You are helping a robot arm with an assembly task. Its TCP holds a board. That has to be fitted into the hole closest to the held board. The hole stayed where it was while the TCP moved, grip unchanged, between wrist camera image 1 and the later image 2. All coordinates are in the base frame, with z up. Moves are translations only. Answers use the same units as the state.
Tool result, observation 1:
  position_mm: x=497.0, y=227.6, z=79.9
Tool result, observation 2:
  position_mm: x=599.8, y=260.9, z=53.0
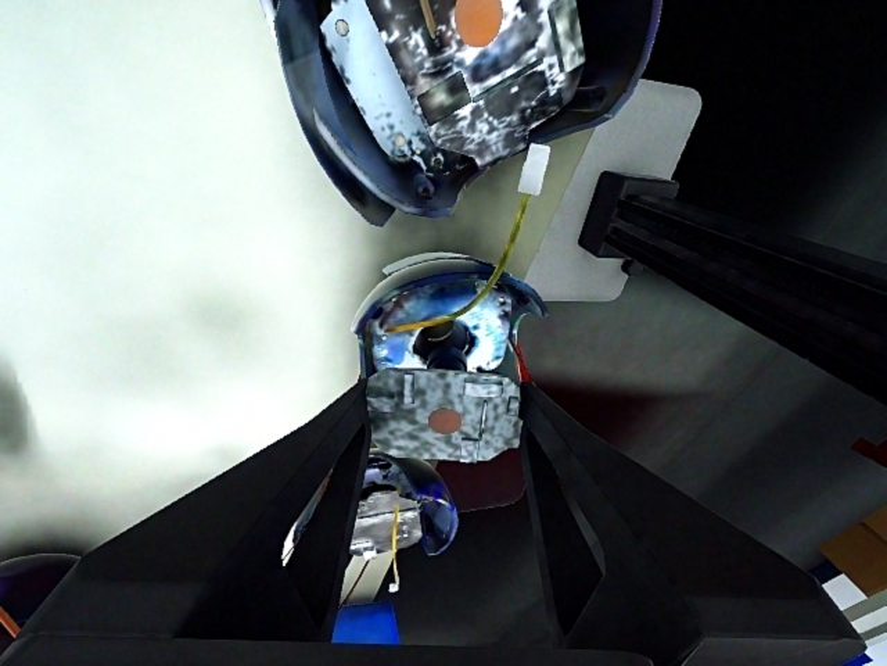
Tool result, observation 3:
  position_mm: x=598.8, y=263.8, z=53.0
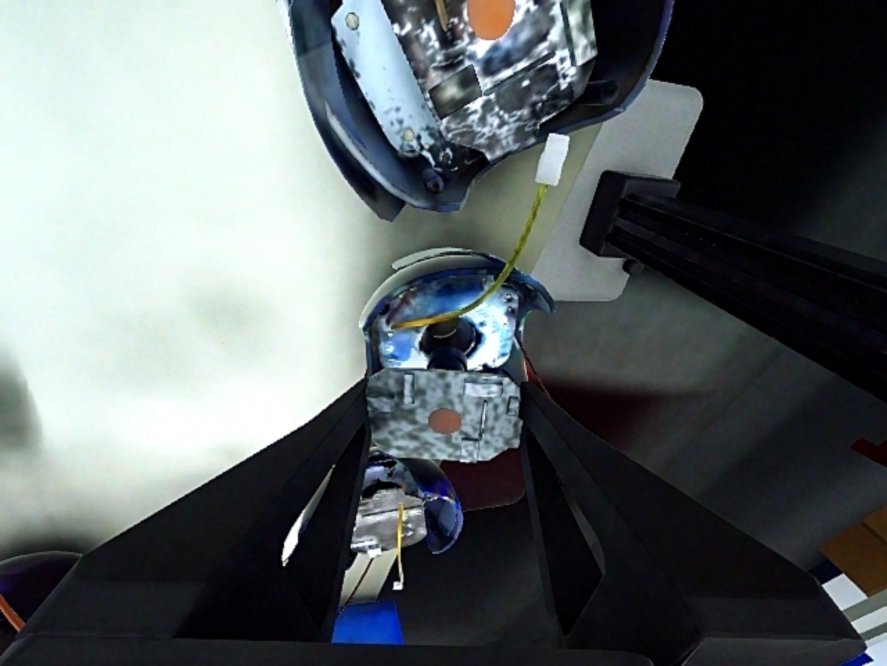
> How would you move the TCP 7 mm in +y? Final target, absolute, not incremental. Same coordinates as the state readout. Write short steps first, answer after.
Now at x=598.8, y=263.8, z=53.0
Move by x=0.0, y=7.0, z=0.0
x: 598.8 + 0.0 = 598.8
y: 263.8 + 7.0 = 270.8
z: 53.0 + 0.0 = 53.0
Answer: x=598.8, y=270.8, z=53.0
